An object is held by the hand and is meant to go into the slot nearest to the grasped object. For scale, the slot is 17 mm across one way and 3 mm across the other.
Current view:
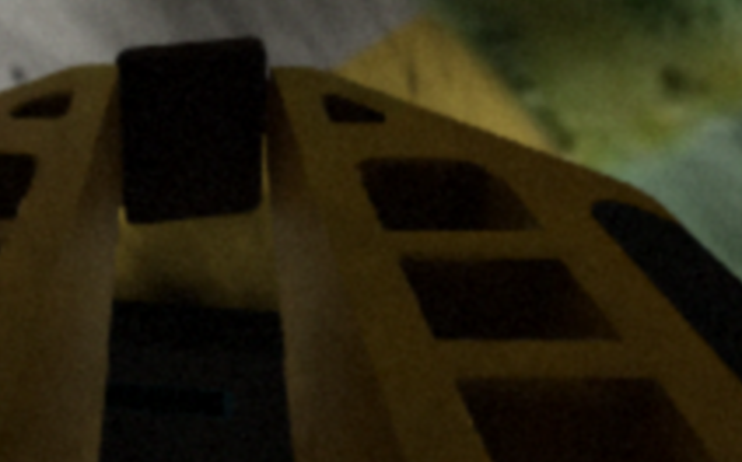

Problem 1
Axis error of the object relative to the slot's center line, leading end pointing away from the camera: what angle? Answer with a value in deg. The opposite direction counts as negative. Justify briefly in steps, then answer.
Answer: Leading end at (192,213)
20 mm back along its center line: (192,77)
If it were straight, that would be at (193,89)
The difference has a component of 12.9 px farther from the camera
At about 7.01 px/mm, that's 12.9 / 7.01 = 1.8 mm
Its tail end leans asin(1.8 / 20) = 5° that way, so its leading end points closer to the camera
Answer: -5

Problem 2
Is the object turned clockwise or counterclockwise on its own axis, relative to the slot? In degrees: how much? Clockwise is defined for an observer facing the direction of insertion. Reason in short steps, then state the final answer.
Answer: Across its leading end, its midline runs from (124,221) to (259,205)
Matched to the slot, that would run from (124,209) to (261,216)
So it's rolled about 12° counterclockwise
Answer: counterclockwise, 12 degrees

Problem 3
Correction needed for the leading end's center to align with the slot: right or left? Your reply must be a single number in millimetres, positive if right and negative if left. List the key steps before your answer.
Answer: Leading end at (192,213), slot at (158,399)
Gap along the axis ≈ 31.6 mm
Pushed straight in, it lands at (191,364)
Its miss has a component of 33.5 px right
Scale that way ≈ 7.51 px/mm
Offset = 33.5 / 7.51 = 4.5 mm
Answer: -4.5

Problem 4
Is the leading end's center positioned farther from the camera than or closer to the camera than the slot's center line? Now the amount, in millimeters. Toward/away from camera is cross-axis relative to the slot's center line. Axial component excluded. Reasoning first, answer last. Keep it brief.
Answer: Leading end at (192,213), slot at (158,399)
Gap along the axis ≈ 31.6 mm
Pushed straight in, it lands at (191,364)
Its miss has a component of 34.9 px farther from the camera
Scale that way ≈ 7.84 px/mm
Offset = 34.9 / 7.84 = 4.5 mm
Answer: farther, 4.5 mm

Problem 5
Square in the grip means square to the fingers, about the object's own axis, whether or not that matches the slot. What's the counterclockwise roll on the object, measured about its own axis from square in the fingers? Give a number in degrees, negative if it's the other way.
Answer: 9
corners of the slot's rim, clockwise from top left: (95,382), (223,392), (223,417), (92,406)
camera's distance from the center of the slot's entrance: 13.3 cm
